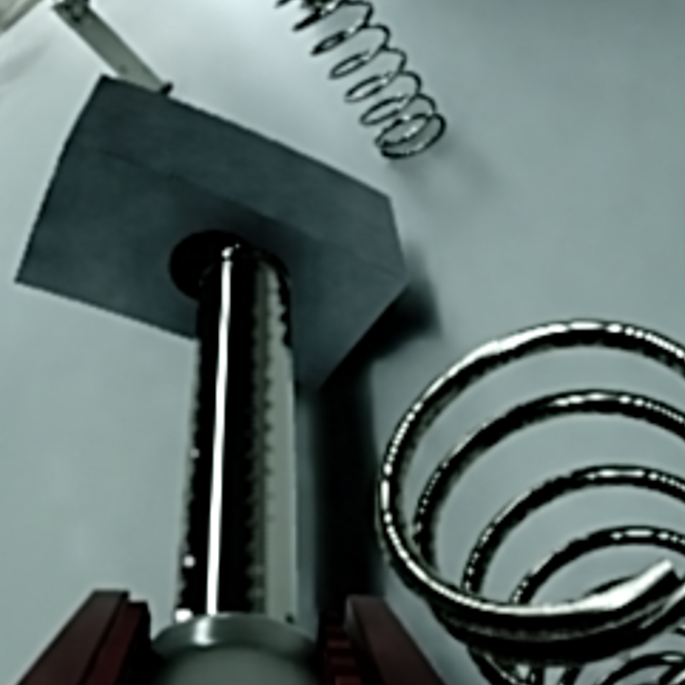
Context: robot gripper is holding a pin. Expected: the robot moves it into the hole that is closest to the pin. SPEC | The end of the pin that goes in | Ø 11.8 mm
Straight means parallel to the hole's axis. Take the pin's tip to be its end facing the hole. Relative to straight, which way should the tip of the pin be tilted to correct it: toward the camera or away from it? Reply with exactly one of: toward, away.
away

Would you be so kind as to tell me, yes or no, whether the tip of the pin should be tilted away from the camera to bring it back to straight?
Yes

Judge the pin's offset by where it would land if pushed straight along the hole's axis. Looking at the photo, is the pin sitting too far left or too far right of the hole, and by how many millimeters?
Too far right, 4.2 mm

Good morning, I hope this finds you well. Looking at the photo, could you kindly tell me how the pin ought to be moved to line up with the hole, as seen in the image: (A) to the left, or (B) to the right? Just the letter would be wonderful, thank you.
A

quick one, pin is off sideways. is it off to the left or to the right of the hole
to the right
